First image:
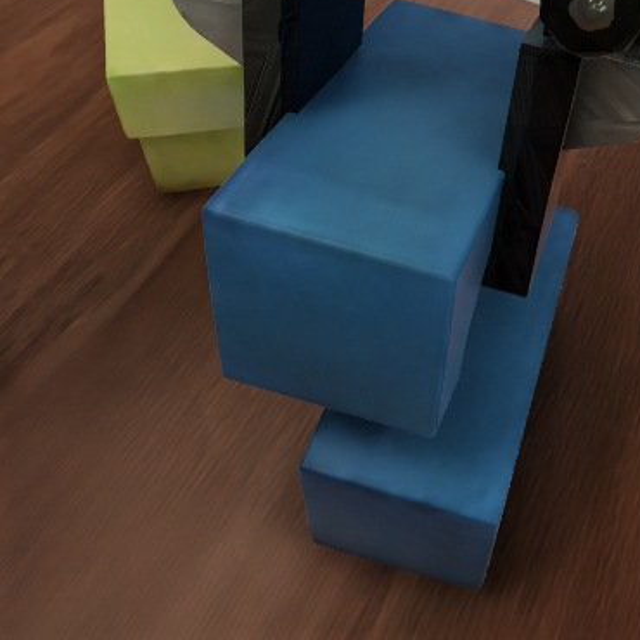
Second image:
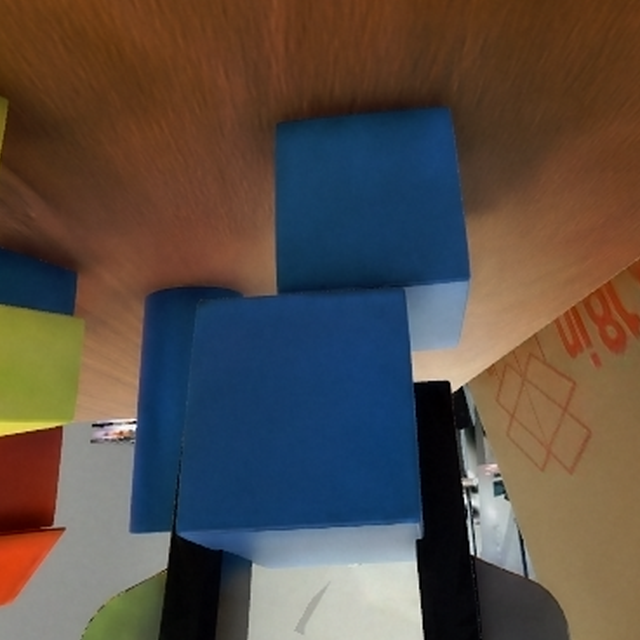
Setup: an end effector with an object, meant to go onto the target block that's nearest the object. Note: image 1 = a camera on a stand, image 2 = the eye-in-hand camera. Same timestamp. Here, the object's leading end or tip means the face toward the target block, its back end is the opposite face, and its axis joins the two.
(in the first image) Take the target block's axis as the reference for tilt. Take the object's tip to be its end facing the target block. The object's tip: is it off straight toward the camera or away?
Toward, by 9°.
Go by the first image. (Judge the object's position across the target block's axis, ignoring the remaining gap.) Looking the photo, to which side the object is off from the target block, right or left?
Left
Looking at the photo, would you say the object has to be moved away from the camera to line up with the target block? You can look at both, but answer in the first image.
No
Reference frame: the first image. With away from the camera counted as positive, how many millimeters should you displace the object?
-6.8 mm
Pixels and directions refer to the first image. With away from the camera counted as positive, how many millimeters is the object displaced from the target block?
6.8 mm
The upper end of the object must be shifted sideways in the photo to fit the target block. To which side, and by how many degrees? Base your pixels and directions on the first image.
Left, 2°
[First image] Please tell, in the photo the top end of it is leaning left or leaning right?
right
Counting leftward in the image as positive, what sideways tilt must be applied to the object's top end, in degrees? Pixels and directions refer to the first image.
2°
